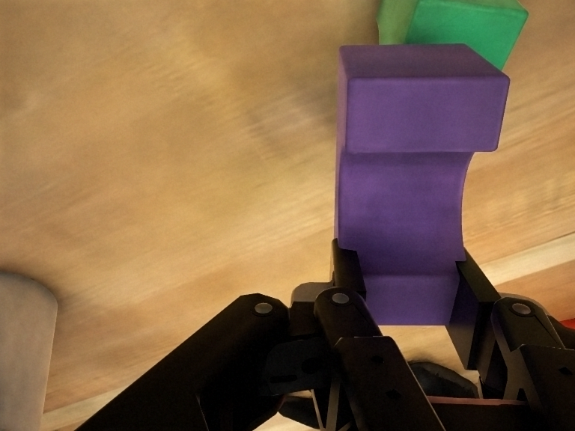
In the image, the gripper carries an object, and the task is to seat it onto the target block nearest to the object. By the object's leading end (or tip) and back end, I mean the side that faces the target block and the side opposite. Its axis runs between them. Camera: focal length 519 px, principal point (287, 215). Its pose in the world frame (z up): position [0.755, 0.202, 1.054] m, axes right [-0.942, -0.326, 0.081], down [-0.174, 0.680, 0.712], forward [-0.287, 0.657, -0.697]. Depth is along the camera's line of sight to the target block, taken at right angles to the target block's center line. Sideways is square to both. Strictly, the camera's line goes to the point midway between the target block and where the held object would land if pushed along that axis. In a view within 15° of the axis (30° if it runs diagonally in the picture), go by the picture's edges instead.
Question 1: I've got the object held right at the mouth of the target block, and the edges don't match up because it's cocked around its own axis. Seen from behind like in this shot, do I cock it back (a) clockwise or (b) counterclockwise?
a
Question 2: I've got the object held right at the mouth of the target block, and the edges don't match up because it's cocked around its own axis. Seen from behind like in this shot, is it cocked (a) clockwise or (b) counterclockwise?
b
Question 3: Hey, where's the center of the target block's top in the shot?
(434, 109)
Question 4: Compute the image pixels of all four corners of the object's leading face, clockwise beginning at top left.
(338, 44), (467, 42), (436, 255), (333, 255)
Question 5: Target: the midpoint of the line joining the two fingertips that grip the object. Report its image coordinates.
(393, 267)
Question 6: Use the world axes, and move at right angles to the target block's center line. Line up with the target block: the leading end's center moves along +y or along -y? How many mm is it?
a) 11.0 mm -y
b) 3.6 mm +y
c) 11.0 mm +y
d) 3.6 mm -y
a
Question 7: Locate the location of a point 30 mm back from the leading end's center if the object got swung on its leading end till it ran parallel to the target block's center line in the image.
(415, 226)
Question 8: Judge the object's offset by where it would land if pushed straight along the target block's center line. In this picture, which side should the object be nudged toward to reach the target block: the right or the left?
It should be nudged toward the right.
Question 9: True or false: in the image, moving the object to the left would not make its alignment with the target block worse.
False
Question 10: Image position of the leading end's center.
(392, 160)
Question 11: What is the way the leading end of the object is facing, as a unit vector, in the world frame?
[-0.19, 0.23, -0.95]
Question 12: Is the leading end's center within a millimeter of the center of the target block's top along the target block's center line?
No
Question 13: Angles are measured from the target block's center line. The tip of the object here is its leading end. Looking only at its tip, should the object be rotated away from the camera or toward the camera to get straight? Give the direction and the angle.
Toward the camera, 17°
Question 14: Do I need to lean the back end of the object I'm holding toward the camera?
No.
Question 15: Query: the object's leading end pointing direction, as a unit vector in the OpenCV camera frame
[0.03, -0.49, 0.87]
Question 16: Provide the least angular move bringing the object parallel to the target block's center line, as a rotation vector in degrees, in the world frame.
[-13, -11, 0]
